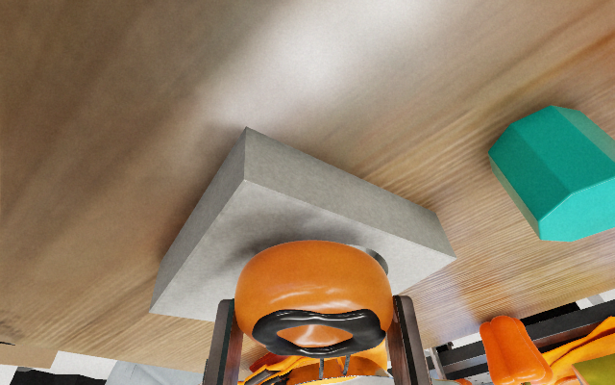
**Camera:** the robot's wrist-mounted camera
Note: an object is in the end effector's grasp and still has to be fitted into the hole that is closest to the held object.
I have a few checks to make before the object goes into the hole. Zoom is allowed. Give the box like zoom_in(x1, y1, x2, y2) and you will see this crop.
zoom_in(130, 100, 410, 380)
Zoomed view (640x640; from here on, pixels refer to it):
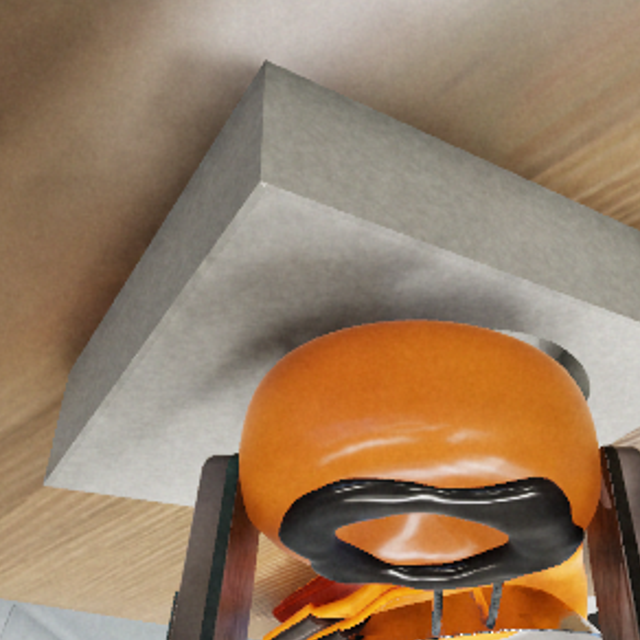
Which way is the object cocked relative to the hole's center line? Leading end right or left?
right
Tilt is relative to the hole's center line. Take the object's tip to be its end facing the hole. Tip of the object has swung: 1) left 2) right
2
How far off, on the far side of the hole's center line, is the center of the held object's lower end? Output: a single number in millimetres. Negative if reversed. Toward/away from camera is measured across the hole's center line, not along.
-24.8
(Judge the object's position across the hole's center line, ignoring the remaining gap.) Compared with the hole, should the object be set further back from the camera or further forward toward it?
Further back
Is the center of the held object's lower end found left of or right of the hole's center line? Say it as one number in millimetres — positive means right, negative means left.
-5.4
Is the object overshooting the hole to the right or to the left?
left
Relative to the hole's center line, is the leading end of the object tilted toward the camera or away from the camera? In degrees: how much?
toward, 0.8°
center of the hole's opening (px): (448, 410)
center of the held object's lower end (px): (419, 396)
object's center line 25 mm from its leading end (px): (421, 540)
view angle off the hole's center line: 62.8°
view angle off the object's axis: 62.6°
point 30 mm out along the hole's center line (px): (470, 556)
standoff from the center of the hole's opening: 9.4 mm
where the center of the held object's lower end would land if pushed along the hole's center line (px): (413, 352)
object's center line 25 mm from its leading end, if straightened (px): (436, 538)
